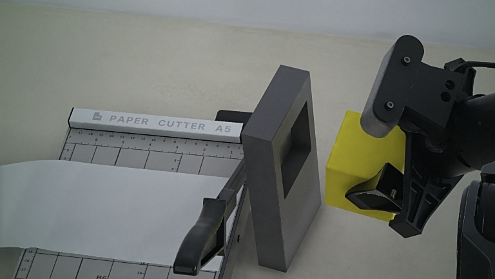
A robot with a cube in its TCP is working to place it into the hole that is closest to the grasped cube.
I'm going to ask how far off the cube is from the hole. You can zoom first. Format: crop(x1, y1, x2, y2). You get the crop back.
crop(210, 40, 420, 250)
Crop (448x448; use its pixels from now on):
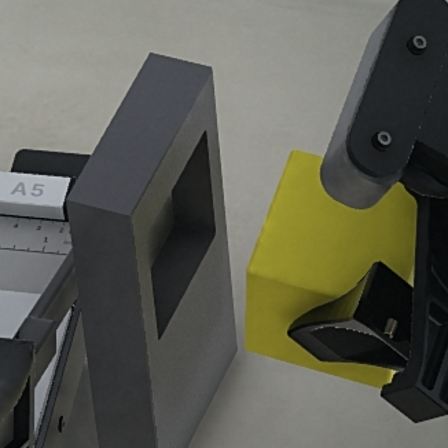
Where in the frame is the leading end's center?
[266, 249]
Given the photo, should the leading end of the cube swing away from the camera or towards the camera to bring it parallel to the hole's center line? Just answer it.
away
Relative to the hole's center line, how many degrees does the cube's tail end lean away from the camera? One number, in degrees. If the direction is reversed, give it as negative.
8
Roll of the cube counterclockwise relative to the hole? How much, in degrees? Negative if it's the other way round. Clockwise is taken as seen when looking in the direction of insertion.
8
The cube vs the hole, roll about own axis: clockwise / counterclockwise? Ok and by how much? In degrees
counterclockwise, 8 deg
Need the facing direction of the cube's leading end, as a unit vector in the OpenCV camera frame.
[-0.95, -0.26, 0.19]
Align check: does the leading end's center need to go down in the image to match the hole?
yes
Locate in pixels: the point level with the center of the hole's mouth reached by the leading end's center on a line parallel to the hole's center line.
[187, 229]
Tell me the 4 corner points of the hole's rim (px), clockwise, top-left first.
[206, 127], [216, 234], [158, 342], [146, 236]
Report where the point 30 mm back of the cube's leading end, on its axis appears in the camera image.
[339, 269]
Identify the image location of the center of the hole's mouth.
[182, 235]
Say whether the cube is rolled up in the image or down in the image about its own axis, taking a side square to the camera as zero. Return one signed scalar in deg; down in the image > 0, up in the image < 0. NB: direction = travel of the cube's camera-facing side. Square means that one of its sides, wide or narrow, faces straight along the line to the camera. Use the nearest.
-31
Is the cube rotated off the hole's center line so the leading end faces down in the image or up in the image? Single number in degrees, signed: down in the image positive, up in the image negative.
-1
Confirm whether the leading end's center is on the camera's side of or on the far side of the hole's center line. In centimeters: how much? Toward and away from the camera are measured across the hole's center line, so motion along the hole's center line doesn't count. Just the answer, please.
far side, 0.51 cm
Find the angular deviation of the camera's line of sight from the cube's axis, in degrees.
82 deg
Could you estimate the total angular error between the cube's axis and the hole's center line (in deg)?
8 deg
